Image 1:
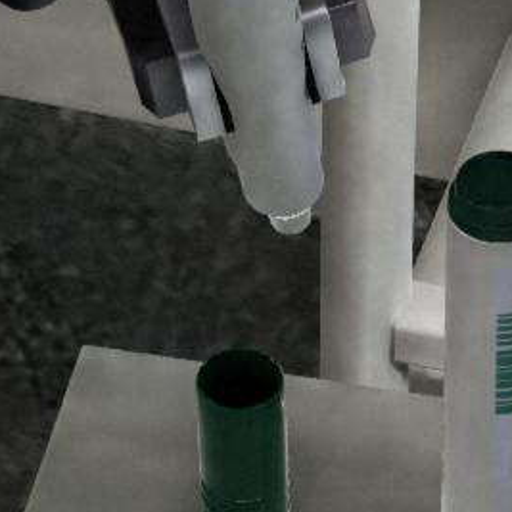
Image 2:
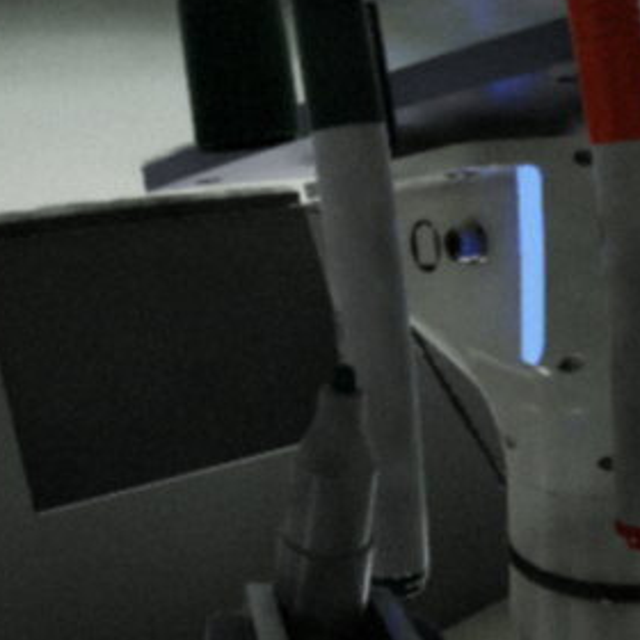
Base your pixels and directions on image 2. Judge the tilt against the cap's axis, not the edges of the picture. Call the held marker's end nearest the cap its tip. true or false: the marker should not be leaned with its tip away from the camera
false

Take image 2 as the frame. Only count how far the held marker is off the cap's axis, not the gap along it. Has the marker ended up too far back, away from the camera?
Yes

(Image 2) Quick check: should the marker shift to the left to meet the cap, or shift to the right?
It should shift to the left.

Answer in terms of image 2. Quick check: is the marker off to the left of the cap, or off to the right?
It's off to the right.

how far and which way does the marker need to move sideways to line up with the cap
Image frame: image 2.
9.7 mm left

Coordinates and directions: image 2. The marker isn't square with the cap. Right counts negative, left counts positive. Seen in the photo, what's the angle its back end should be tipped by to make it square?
-11°

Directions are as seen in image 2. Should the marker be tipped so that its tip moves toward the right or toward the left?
Its tip should move toward the left.

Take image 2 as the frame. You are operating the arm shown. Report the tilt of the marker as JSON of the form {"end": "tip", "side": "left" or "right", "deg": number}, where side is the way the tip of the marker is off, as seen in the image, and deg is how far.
{"end": "tip", "side": "right", "deg": 11}
